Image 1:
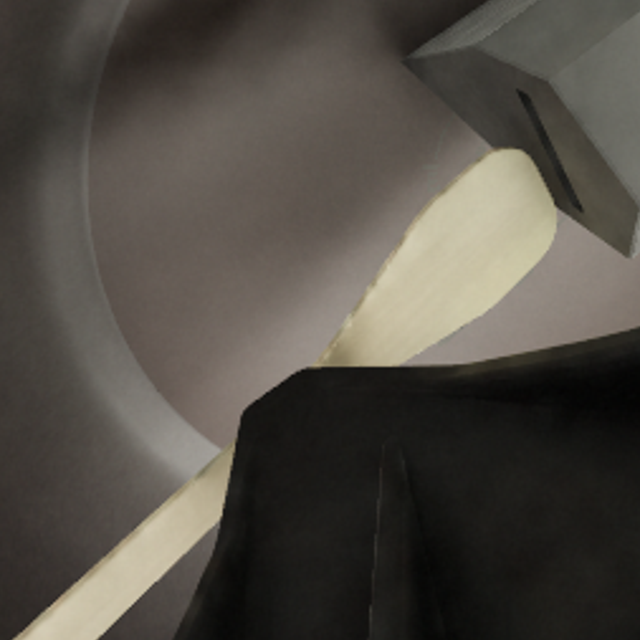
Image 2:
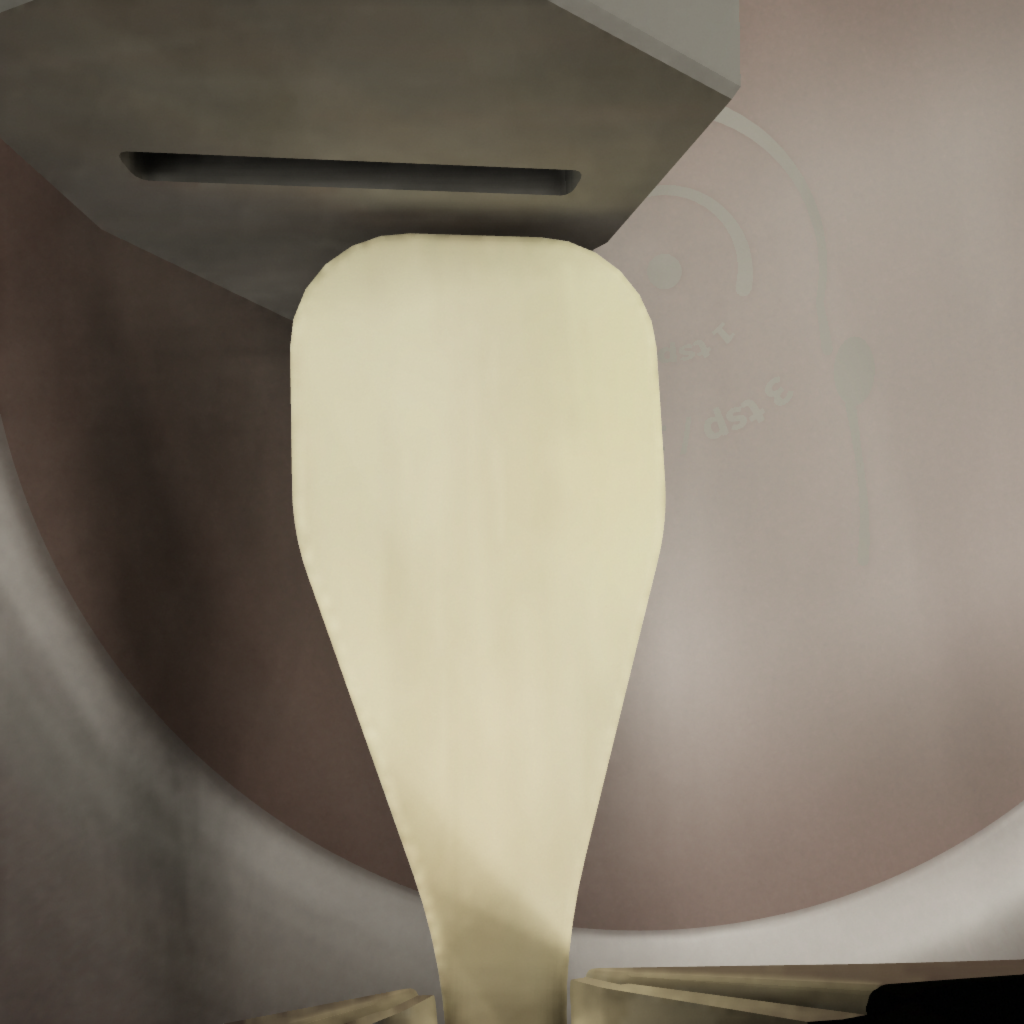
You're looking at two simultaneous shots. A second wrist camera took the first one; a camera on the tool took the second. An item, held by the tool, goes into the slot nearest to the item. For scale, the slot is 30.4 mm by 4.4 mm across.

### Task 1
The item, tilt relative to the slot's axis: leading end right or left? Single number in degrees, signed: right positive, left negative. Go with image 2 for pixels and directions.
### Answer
0

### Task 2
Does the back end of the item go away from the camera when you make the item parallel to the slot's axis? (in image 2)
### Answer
Yes

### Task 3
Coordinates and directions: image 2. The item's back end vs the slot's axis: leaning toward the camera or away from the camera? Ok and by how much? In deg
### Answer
7 degrees toward

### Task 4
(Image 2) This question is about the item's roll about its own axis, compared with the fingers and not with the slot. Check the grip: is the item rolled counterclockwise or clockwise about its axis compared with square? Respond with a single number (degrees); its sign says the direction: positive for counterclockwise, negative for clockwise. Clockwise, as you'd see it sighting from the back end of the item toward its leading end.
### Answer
-6

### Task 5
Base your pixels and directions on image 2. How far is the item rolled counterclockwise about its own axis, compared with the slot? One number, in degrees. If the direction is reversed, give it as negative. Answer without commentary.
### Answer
1

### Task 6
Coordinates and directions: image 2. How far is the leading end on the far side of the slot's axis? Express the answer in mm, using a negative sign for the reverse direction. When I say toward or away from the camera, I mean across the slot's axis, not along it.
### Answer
6.2

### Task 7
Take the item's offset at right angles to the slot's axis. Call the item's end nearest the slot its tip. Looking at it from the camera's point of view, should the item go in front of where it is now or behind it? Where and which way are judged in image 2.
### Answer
front
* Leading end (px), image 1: [542, 181]
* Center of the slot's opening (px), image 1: [551, 154]
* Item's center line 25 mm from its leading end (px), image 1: [450, 268]
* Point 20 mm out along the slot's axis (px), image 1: [467, 220]
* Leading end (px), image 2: [475, 238]
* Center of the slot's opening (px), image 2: [362, 175]
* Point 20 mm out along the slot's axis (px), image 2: [373, 466]
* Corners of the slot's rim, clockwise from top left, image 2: [113, 150], [585, 170], [570, 195], [137, 180]
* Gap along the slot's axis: 2.2 mm
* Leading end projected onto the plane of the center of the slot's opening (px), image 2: [474, 210]
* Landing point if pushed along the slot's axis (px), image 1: [550, 174]
